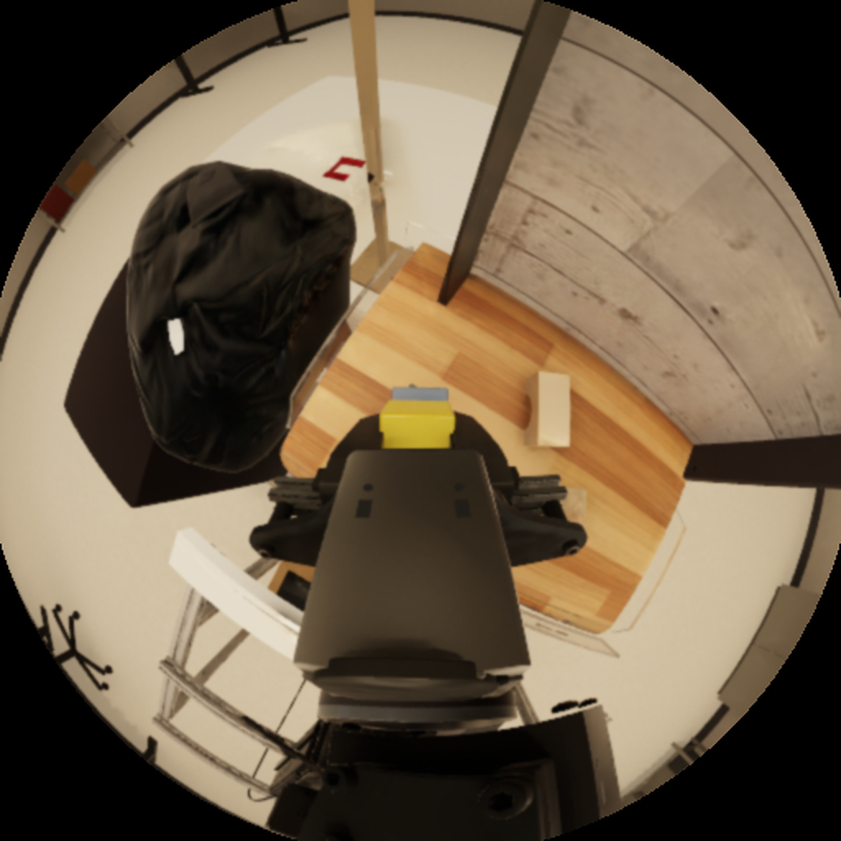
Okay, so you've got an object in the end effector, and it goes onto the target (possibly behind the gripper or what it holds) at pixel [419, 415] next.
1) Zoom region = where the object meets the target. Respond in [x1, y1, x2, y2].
[330, 340, 510, 520]
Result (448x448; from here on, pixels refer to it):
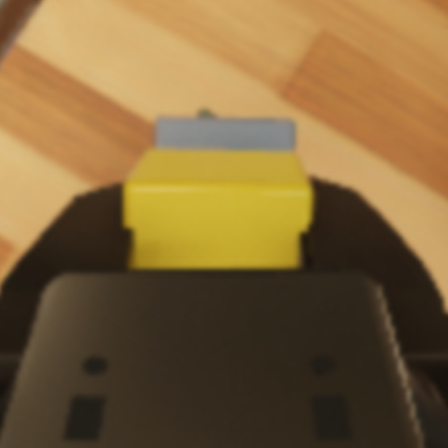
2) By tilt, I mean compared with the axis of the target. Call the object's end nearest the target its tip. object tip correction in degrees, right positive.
-3
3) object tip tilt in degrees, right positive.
3
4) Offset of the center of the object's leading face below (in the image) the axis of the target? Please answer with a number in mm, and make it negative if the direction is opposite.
8.2
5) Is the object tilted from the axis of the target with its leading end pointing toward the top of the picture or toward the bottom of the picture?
Up
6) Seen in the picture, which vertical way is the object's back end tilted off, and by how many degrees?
Down, 20°
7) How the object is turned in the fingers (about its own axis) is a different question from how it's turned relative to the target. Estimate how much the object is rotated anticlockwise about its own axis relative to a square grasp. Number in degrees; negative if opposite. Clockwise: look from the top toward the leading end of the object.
-2
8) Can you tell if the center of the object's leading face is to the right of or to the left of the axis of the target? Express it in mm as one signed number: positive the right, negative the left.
-0.8
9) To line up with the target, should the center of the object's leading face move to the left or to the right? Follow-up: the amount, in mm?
0.8 mm right
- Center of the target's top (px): [224, 186]
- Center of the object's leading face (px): [220, 223]
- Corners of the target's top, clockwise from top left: [154, 114], [296, 117], [295, 259], [149, 256]
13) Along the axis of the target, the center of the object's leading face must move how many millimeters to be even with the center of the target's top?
Can't tell exactly when looking along the axis: probably 0 to 11 mm. A look from the side would settle it.
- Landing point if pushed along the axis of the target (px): [219, 226]
